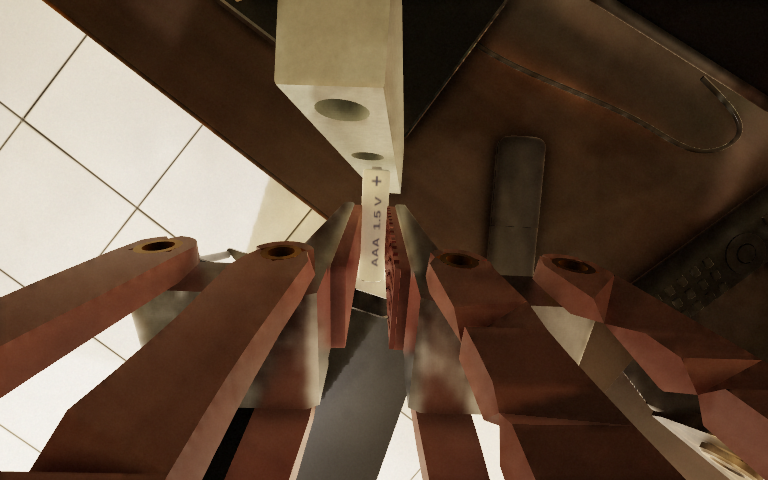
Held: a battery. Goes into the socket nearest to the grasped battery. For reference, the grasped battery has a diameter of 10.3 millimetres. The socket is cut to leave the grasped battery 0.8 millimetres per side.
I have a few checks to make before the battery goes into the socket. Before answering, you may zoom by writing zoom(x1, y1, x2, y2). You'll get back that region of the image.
zoom(320, 120, 460, 260)
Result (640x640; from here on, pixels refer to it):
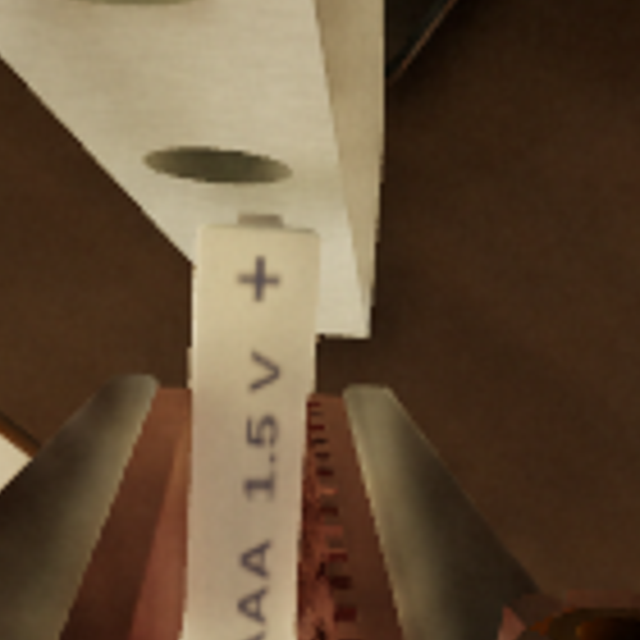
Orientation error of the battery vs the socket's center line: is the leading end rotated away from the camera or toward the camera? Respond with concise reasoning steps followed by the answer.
If it were straight, the battery would be seen about 79° from end-on
It's seen about 87° from end-on
Its tail end leans 87 - 79 = 8° away from the camera, so its leading end points toward the camera
Answer: toward
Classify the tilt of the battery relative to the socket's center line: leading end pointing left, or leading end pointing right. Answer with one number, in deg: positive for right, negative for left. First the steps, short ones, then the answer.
Leading end at [260, 214]
30 mm back along its center line: [242, 569]
If it were straight, that would be at [236, 577]
The difference has a component of 6.4 px right
At about 11.72 px/mm, that's 6.4 / 11.72 = 0.5 mm
Its tail end leans asin(0.5 / 30) = 1° that way, so its leading end points left
Answer: -1
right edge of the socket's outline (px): [293, 173]
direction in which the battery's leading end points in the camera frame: [0.06, -0.98, -0.20]
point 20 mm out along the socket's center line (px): [201, 416]
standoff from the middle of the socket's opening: 3.0 mm
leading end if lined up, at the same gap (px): [215, 205]
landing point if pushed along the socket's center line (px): [263, 176]
